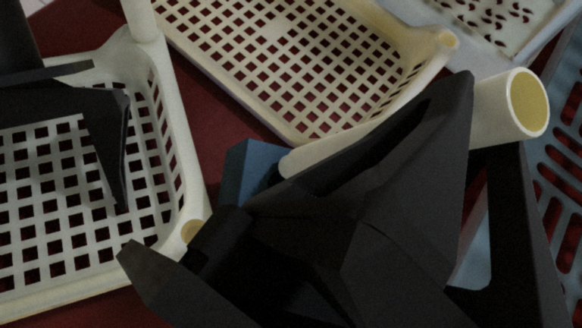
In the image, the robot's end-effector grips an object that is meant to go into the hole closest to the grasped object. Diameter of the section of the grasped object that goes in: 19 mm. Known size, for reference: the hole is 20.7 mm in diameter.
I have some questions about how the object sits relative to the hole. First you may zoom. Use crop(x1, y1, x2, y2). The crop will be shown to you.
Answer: crop(240, 110, 380, 250)
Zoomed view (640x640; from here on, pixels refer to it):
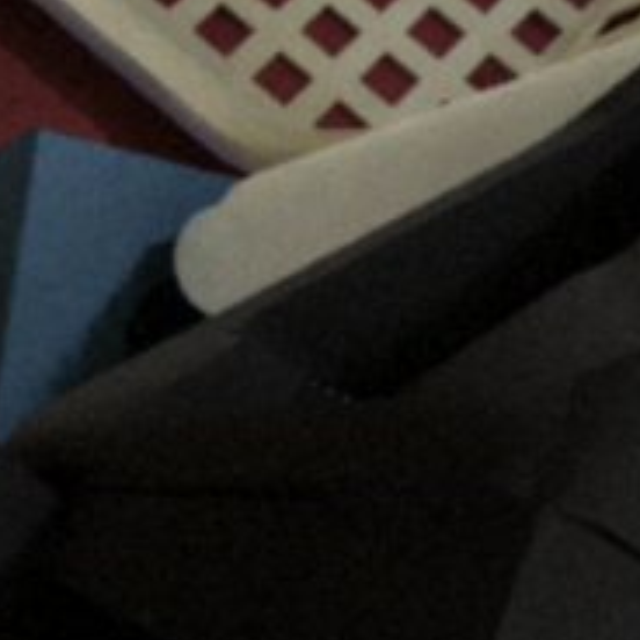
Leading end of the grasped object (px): (225, 262)
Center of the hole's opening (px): (198, 350)
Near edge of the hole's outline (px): (127, 369)
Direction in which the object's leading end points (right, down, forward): [-0.47, 0.13, 0.87]
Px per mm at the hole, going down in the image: 7.7
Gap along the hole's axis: 0.0013 m
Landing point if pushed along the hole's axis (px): (220, 263)
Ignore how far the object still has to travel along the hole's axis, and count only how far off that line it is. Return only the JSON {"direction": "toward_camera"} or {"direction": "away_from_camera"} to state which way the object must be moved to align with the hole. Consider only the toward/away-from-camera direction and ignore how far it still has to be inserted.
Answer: {"direction": "toward_camera"}
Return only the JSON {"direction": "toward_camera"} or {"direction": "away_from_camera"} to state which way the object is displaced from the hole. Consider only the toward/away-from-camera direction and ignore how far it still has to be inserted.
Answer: {"direction": "away_from_camera"}
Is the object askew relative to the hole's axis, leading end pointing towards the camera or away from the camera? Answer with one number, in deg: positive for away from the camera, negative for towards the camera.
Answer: -1
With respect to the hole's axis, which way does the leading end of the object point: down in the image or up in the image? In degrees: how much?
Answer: 0°
